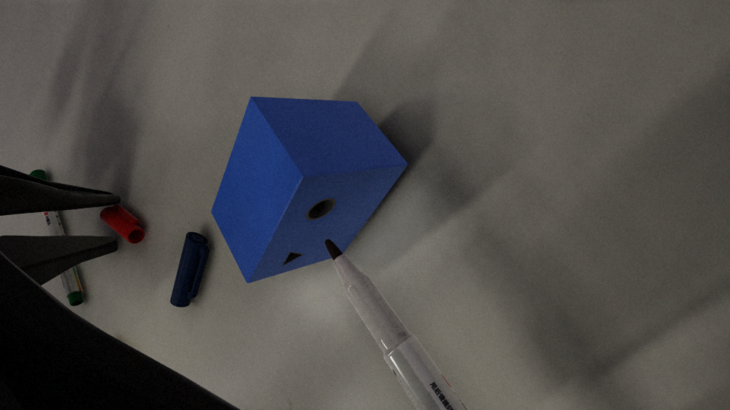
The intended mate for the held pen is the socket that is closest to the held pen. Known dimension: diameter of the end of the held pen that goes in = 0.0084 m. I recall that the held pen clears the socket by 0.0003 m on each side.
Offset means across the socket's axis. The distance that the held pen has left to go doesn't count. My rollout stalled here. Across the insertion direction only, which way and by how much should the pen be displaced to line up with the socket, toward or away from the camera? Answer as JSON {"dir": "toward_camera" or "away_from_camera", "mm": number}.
{"dir": "away_from_camera", "mm": 4.7}
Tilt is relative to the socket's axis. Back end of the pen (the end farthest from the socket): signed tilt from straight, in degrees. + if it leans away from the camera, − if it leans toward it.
4°
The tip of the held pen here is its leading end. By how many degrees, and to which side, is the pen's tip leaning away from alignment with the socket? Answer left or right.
2 degrees, left
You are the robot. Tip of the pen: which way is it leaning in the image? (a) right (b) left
b
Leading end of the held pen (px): [326, 239]
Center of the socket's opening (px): [321, 209]
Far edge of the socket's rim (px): [324, 214]
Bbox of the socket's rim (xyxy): [308, 200, 333, 218]
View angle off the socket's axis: 63°
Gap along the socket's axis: 11.8 mm
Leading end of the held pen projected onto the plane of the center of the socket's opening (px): [307, 209]
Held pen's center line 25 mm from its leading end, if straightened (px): [371, 311]
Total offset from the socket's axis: 6.0 mm
